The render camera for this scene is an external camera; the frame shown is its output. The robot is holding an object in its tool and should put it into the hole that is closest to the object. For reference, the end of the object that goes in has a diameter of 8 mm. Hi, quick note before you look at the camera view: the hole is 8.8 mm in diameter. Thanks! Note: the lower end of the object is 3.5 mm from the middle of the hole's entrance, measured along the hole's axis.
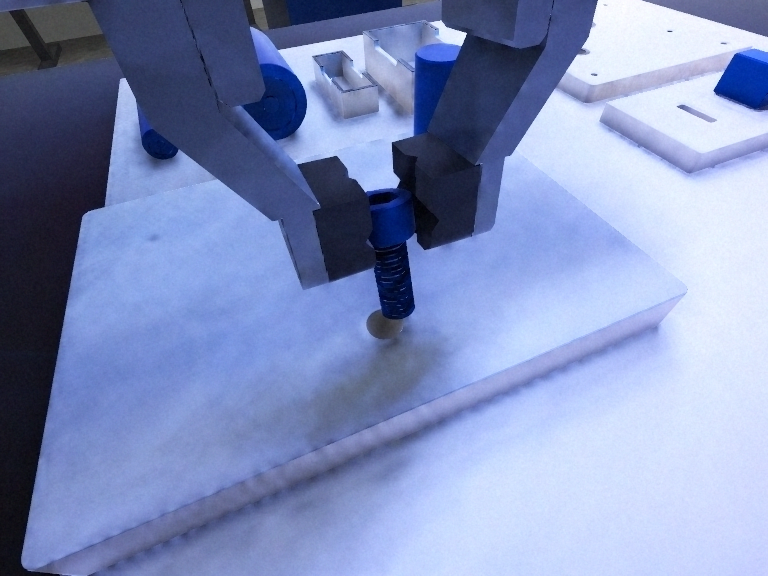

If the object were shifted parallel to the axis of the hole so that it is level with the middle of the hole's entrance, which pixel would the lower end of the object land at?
x=398, y=319
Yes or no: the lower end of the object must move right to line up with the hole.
No
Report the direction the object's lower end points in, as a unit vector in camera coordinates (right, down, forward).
[0.15, 0.83, 0.53]
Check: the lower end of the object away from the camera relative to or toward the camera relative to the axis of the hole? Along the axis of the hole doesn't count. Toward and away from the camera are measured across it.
Away
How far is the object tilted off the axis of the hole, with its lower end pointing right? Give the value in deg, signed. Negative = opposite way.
6
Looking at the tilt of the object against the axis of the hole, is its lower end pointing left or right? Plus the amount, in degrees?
6 degrees right
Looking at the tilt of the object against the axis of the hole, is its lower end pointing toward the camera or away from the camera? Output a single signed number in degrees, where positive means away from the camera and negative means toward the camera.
-17
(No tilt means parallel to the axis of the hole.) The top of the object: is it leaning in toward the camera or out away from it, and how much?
Out away from the camera, 17 degrees
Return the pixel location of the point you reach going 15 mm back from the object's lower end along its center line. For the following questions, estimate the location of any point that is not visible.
x=389, y=255
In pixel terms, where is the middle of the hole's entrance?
x=384, y=323
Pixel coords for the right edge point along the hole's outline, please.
x=403, y=322
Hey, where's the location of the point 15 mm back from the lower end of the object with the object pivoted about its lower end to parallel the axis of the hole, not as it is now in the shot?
x=397, y=267
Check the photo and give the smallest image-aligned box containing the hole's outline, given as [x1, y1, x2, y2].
[366, 308, 403, 338]
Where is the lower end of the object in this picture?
x=398, y=310
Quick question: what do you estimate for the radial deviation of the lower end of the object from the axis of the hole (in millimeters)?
4
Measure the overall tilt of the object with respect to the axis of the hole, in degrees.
18
